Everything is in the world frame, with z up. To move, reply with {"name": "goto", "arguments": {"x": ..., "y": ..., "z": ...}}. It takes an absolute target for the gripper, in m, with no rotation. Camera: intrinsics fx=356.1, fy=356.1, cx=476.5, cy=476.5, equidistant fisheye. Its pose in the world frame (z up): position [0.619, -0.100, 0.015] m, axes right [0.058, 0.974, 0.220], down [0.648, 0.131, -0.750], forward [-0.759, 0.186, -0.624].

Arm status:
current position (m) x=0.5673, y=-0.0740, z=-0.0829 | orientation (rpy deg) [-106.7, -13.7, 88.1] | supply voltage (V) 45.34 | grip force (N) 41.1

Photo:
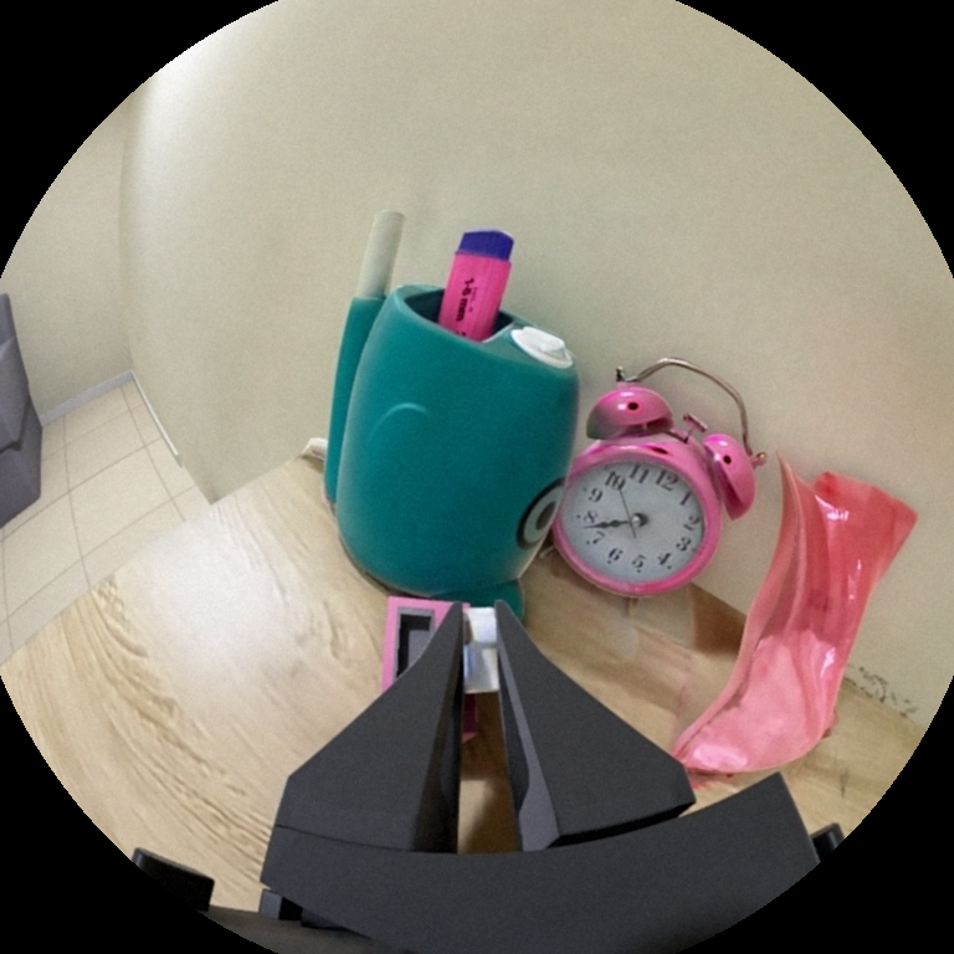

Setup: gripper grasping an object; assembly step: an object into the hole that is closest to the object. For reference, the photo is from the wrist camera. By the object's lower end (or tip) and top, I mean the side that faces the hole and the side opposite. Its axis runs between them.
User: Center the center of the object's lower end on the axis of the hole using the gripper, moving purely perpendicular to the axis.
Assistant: {"name": "goto", "arguments": {"x": 0.5638, "y": -0.0933, "z": -0.0829}}
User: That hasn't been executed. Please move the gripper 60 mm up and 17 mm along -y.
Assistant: {"name": "goto", "arguments": {"x": 0.5673, "y": -0.0910, "z": -0.0229}}
